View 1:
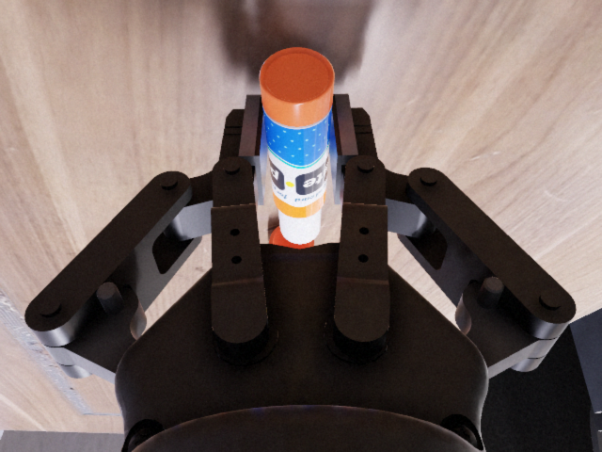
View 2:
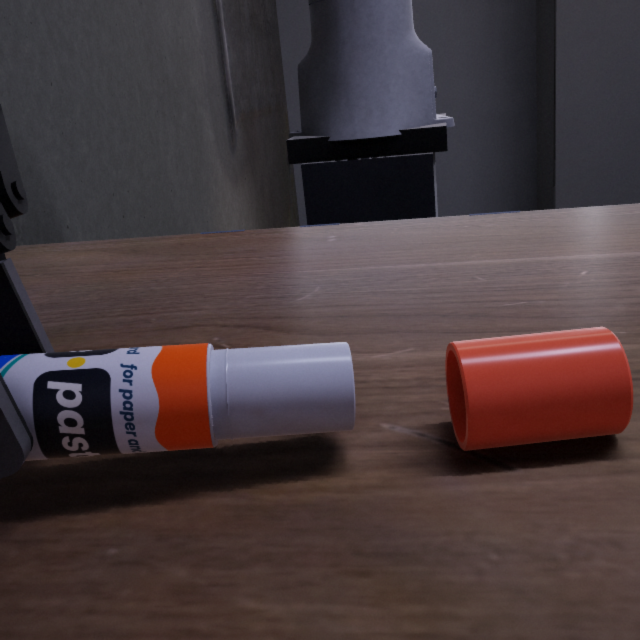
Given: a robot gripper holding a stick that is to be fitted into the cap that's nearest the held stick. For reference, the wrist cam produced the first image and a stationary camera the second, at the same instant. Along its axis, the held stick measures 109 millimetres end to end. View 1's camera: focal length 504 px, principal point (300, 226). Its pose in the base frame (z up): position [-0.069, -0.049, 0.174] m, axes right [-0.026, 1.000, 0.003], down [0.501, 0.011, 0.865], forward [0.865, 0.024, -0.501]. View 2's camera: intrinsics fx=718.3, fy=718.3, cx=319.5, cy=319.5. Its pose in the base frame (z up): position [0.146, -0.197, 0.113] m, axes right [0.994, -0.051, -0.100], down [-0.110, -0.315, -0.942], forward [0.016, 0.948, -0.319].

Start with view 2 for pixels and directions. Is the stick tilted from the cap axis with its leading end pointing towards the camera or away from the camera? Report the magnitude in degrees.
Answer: Away, 5 degrees

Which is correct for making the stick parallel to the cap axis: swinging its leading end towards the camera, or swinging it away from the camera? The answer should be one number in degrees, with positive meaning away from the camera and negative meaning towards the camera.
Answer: -5

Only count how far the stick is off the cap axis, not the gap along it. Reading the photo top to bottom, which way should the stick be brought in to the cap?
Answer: Toward the bottom

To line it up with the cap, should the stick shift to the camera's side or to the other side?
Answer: the camera's side

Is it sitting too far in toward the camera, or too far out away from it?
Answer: Too far out away from it
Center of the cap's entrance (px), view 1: (291, 241)
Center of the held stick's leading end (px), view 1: (300, 225)
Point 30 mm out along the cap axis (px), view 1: (293, 213)
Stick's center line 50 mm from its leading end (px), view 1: (299, 173)
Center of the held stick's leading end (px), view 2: (349, 385)
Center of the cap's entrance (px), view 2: (455, 396)
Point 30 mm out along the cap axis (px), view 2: (326, 409)
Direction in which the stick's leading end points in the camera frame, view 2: [1.00, -0.06, 0.07]
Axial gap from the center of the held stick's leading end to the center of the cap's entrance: 24 mm
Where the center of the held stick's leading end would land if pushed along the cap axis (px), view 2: (452, 375)
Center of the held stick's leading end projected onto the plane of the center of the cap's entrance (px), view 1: (298, 247)
